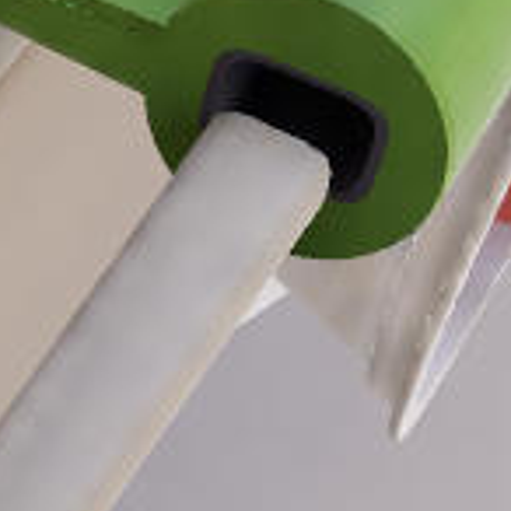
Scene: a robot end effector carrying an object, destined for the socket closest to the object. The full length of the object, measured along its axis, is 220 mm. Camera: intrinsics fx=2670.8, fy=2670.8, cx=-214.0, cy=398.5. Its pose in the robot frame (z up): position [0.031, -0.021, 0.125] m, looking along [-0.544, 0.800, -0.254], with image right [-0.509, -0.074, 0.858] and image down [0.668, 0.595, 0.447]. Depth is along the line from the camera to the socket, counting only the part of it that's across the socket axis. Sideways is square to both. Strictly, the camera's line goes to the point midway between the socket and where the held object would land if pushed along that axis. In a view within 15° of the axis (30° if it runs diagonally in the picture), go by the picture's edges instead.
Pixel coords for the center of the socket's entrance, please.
(291, 126)
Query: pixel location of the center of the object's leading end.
(272, 153)
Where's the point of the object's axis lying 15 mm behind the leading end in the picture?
(96, 407)
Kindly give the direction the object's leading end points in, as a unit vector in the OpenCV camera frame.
[0.54, -0.70, 0.46]
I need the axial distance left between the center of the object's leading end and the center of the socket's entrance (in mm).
2 mm
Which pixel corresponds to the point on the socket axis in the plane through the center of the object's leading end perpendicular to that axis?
(274, 150)
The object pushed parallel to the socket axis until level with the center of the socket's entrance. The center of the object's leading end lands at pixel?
(289, 129)
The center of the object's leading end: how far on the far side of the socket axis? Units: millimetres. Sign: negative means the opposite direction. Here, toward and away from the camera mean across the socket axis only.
0
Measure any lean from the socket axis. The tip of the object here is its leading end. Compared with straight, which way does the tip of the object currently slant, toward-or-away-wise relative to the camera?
Toward the camera
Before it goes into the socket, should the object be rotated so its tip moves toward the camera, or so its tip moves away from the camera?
It should be rotated so its tip moves away from the camera.
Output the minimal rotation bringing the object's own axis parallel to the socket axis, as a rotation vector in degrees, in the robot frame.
[0, -2, -12]
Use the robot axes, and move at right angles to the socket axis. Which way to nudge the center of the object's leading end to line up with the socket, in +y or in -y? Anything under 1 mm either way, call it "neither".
neither
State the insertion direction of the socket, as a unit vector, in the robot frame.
[-0.99, 0.11, 0.00]
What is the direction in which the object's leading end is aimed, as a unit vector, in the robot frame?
[-1.00, -0.09, 0.03]
